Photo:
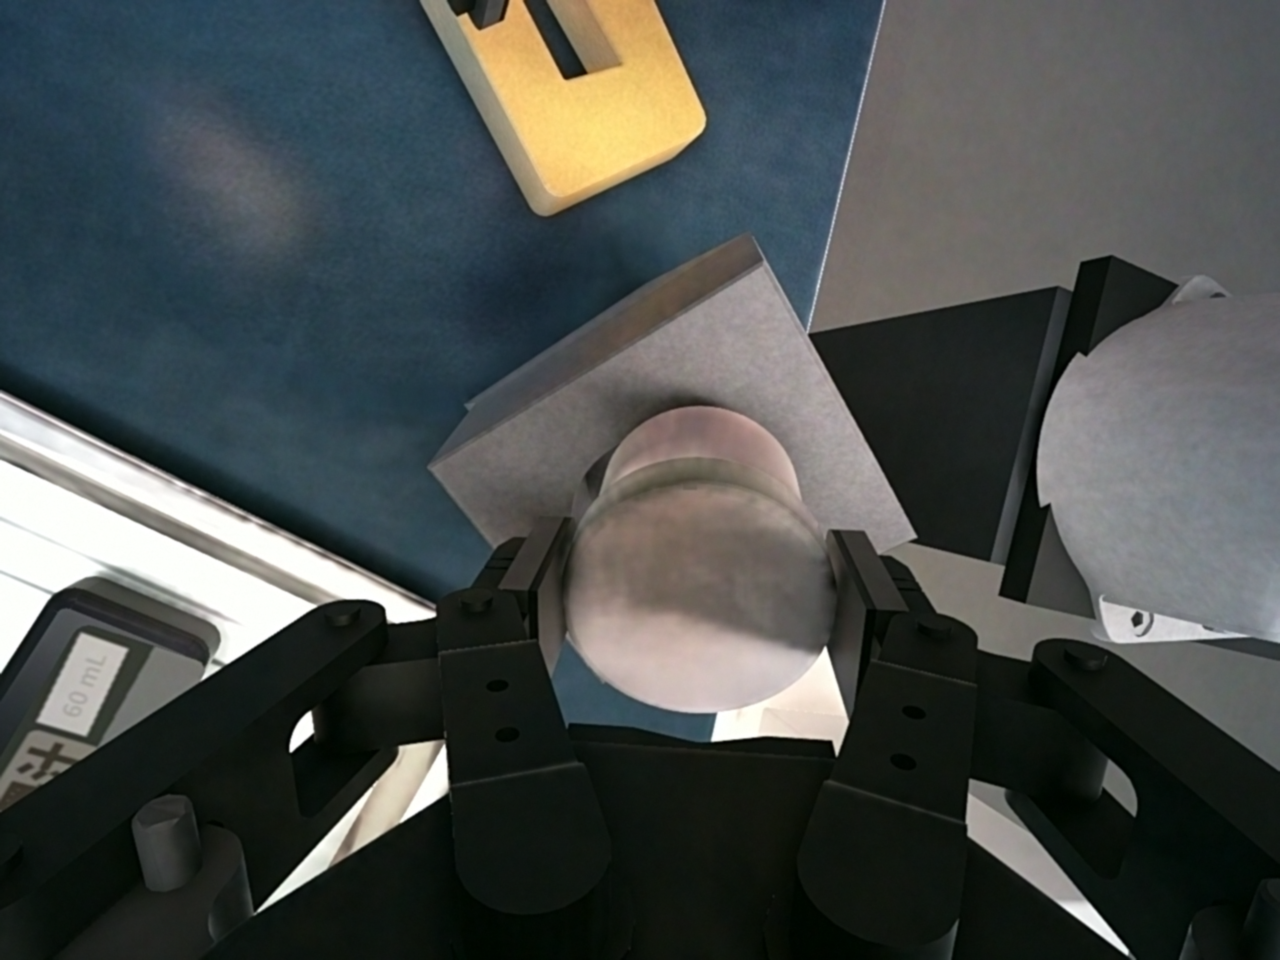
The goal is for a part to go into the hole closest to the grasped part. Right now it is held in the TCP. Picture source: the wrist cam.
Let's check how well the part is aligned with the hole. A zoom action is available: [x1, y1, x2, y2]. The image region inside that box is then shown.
[460, 180, 990, 710]
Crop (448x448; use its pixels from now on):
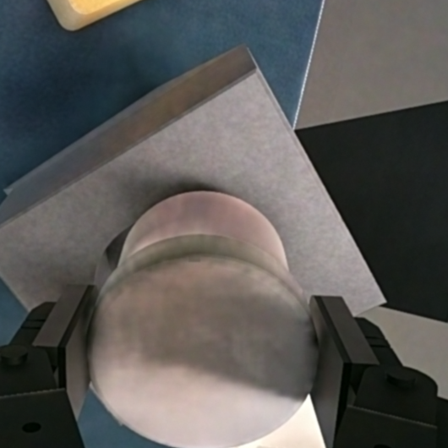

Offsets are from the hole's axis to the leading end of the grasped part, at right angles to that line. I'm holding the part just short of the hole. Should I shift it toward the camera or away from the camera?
I should shift it away from the camera.

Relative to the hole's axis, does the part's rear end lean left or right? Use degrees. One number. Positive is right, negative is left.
-1

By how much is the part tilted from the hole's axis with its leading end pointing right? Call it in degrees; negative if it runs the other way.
+1
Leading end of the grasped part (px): (202, 264)
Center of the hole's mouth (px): (177, 291)
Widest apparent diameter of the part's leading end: 159 px
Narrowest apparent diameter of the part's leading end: 142 px
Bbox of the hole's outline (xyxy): [94, 213, 261, 360]
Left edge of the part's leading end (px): (123, 262)
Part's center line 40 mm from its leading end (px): (200, 340)
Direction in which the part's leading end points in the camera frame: [0.08, -0.43, 0.90]
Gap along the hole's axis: 0.9 cm
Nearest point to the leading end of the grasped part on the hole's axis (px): (176, 305)
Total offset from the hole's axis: 1.6 cm
